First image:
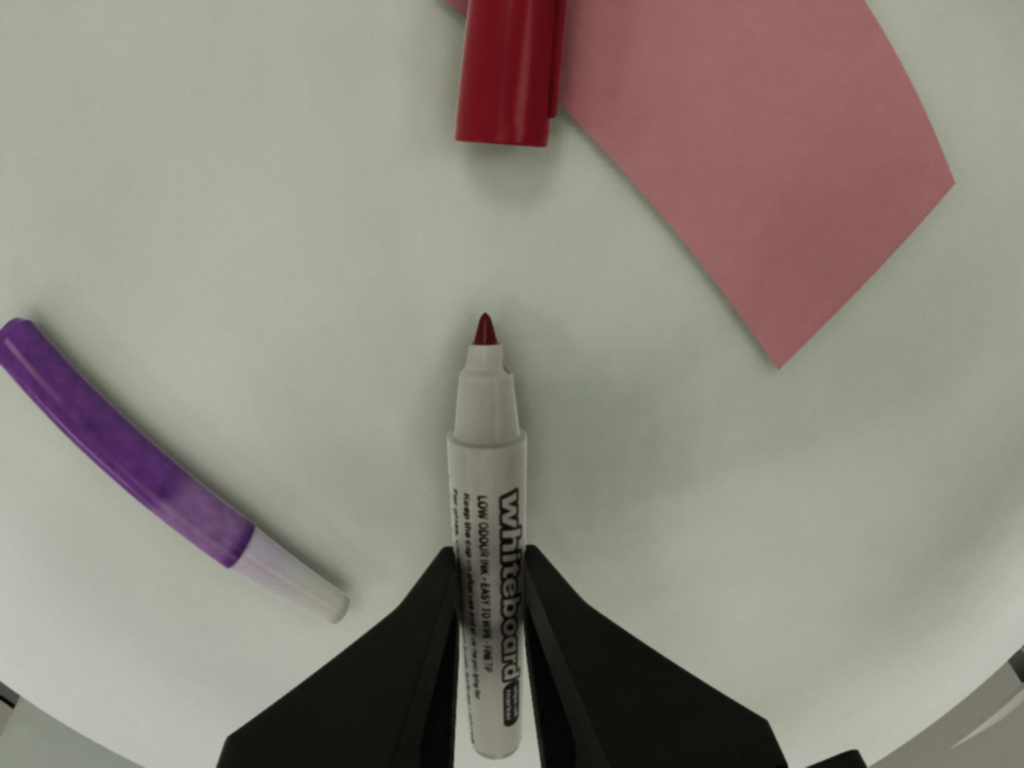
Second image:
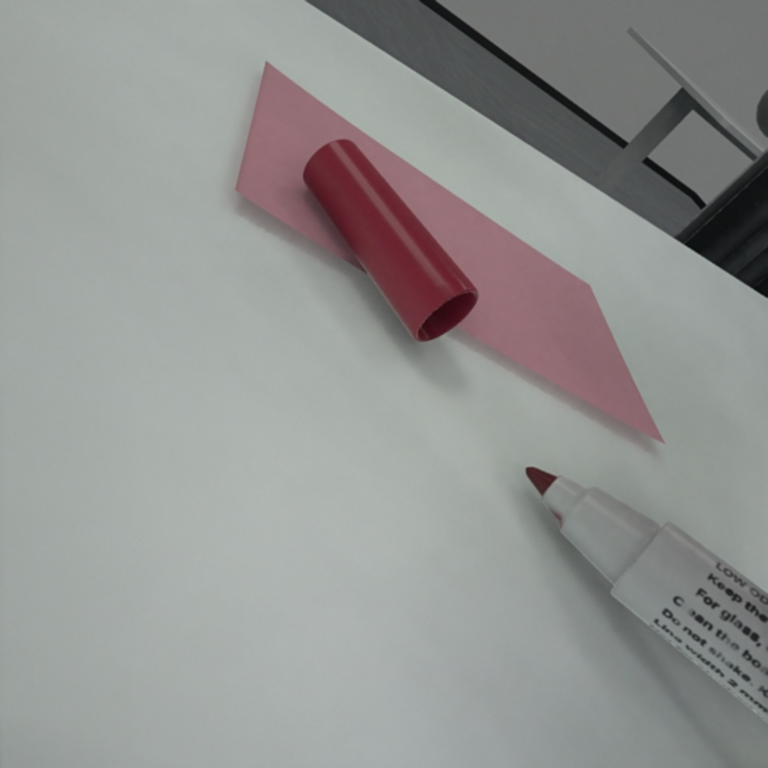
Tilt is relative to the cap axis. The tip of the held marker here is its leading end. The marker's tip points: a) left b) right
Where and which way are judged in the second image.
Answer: a
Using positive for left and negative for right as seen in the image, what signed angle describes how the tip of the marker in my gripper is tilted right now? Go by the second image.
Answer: 15.2°
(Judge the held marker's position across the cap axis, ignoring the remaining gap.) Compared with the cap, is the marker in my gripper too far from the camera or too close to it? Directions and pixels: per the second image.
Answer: It's too far from the camera.
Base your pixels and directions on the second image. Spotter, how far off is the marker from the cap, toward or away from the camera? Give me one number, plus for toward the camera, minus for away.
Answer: -2.3 mm
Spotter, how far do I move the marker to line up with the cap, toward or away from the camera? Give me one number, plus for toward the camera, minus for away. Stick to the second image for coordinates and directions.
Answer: +2.3 mm
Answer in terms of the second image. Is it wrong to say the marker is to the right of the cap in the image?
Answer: Yes
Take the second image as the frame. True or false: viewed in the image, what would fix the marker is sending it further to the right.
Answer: True
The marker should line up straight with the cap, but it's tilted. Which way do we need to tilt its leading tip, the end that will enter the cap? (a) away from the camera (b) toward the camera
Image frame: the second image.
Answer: b
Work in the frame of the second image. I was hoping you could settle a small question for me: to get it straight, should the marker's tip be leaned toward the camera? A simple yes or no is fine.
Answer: Yes
